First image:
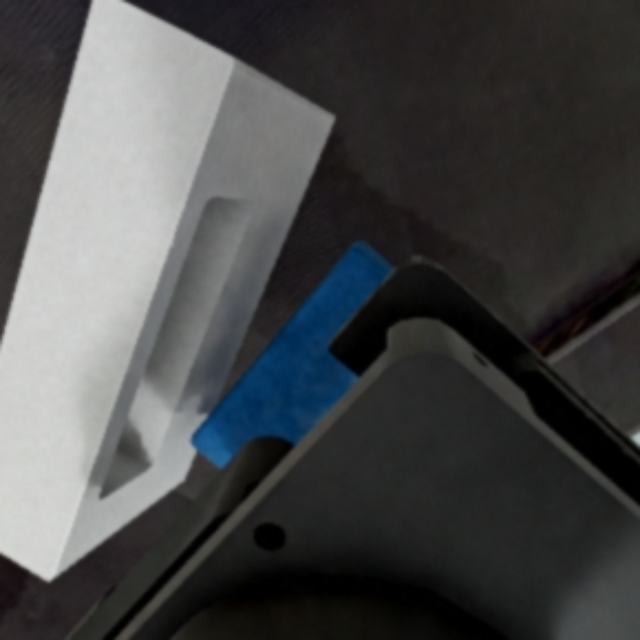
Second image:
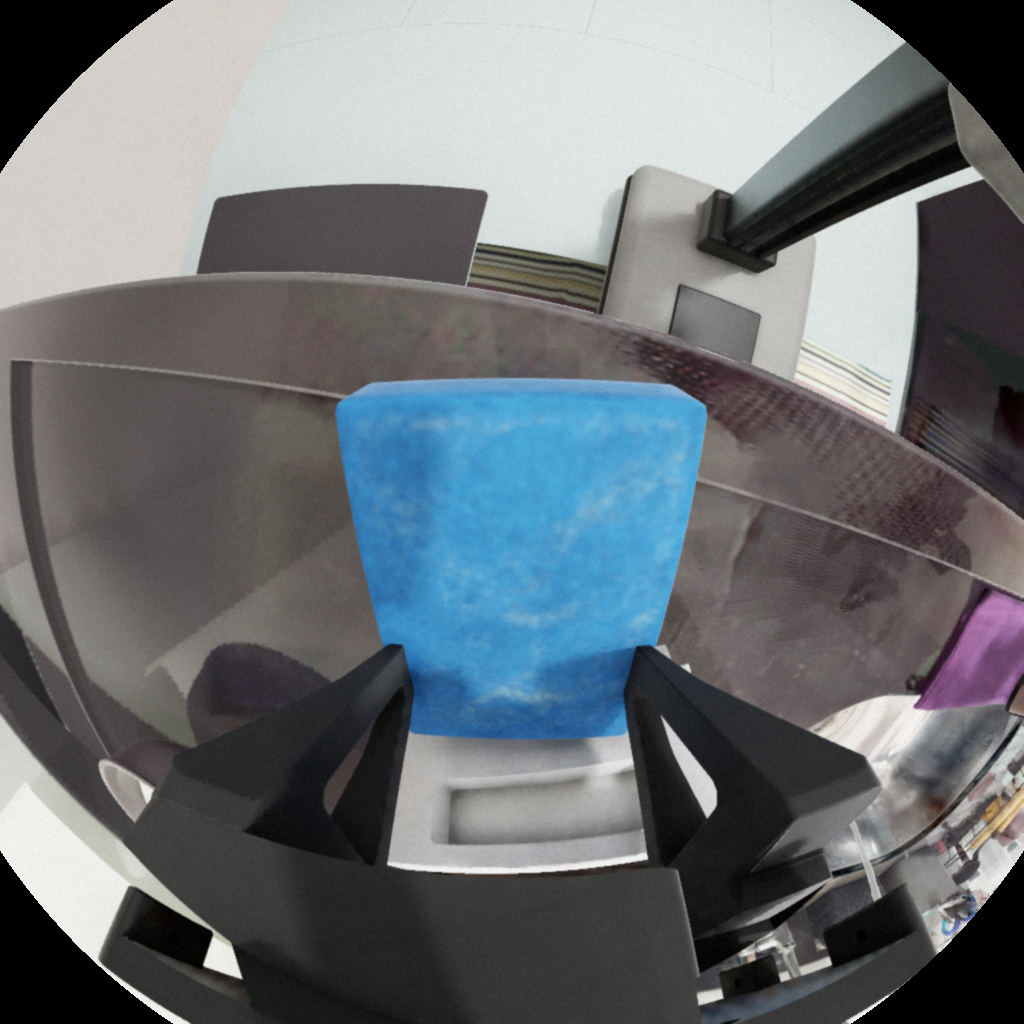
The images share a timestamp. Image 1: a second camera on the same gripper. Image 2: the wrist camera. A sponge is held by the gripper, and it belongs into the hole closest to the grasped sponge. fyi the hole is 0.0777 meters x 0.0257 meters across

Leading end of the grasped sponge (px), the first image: [270, 341]
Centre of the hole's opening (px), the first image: [175, 354]
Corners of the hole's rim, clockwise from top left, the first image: [207, 196], [257, 200], [152, 466], [96, 503]
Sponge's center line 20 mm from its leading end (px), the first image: [325, 387]
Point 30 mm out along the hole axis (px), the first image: [284, 415]
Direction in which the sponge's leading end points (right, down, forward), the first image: [-0.75, -0.63, -0.17]
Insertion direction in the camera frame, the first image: [-0.87, -0.48, 0.08]
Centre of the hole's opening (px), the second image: [540, 806]
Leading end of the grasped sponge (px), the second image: [518, 716]
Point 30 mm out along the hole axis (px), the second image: [517, 785]
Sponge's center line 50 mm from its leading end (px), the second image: [519, 609]
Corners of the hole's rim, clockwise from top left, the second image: [435, 778], [653, 753], [665, 824], [430, 844]
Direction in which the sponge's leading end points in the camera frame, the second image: [0.00, 0.88, 0.47]
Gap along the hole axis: 11.8 mm
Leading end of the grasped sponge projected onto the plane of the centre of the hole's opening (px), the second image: [526, 728]
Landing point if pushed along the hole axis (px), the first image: [234, 321]

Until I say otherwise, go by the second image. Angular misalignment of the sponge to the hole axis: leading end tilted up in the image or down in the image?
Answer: Down

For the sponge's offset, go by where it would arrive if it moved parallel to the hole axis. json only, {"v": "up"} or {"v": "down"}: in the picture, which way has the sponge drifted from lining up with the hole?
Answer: {"v": "up"}

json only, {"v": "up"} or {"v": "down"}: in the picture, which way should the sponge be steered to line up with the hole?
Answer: {"v": "down"}

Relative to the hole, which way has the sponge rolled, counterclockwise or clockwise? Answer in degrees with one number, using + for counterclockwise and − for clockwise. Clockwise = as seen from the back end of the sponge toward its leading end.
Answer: 0

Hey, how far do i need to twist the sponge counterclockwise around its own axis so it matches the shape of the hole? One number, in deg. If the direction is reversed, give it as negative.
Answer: 0

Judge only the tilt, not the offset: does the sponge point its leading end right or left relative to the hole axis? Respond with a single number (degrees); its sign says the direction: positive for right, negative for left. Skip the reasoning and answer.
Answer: -15

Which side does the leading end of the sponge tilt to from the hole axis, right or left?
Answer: Left
